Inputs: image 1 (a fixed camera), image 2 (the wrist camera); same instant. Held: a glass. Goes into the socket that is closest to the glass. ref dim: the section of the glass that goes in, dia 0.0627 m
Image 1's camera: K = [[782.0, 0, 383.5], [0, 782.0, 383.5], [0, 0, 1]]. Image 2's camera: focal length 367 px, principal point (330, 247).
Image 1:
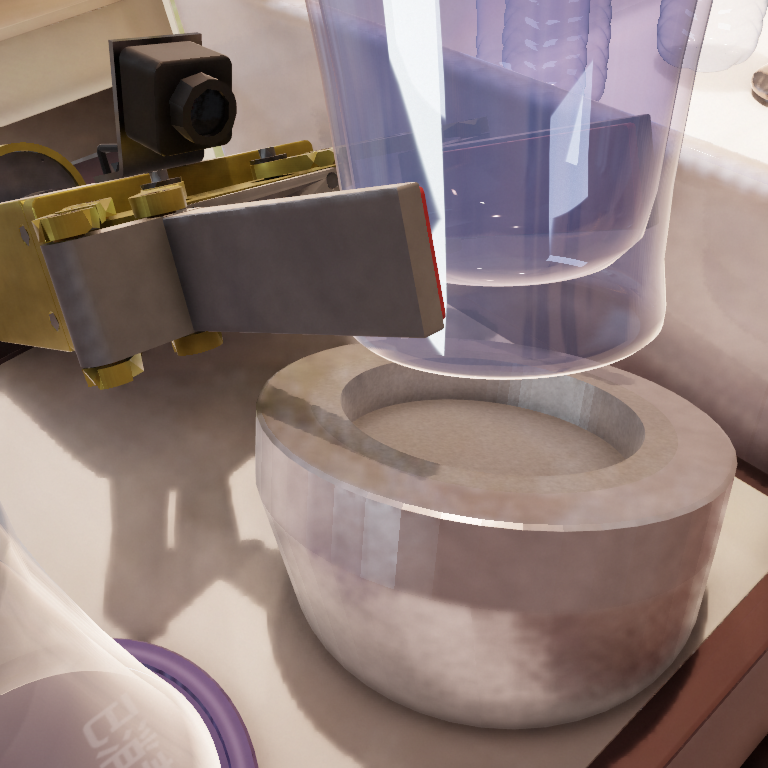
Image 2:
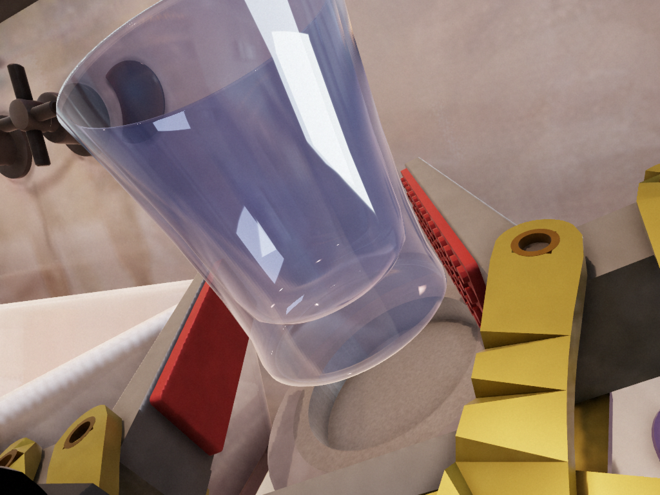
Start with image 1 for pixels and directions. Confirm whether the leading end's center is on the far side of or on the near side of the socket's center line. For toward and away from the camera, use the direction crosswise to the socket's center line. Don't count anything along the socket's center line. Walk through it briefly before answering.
Image 1: leading end at (501, 318), socket at (490, 406)
Image 2: leading end at (353, 315), socket at (385, 361)
Let g be the gap along the axis, d the offset away from image 1's camera, and s the offset to the right in image 1
s ≈ 0.0 mm
In image 1 it looks 18.0 mm out along the axis: 0.93 g + 0.36 d = 18.0
In image 2 it looks 0.8 mm across the axis (right is positive): -0.96 d - 0.27 s = 0.8
Solving: g = 19.7 mm, d = -0.8 mm
Answer: Near side
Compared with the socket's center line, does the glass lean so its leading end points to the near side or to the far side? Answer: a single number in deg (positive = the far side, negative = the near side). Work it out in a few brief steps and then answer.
If it were straight, the glass would be seen about 75° from end-on
It's seen about 69° from end-on
Its tail end leans 75 - 69 = 6° to the near side, so its leading end points to the far side
Answer: 6
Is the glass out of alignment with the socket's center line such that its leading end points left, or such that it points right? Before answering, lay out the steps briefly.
Leading end at (501, 318)
50 mm back along its center line: (503, 52)
If it were straight, that would be at (535, 53)
The difference has a component of 31.4 px left
At about 5.64 px/mm, that's 31.4 / 5.64 = 5.6 mm
Its tail end leans asin(5.6 / 50) = 6° that way, so its leading end points right
Answer: Right
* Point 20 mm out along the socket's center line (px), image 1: (501, 315)
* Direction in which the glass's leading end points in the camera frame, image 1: [0.06, 0.90, 0.43]
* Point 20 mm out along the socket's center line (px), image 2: (350, 316)
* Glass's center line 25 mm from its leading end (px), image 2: (316, 249)
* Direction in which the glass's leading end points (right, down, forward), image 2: [0.47, 0.84, 0.27]
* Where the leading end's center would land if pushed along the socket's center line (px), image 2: (387, 359)
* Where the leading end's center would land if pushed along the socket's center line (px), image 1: (490, 407)
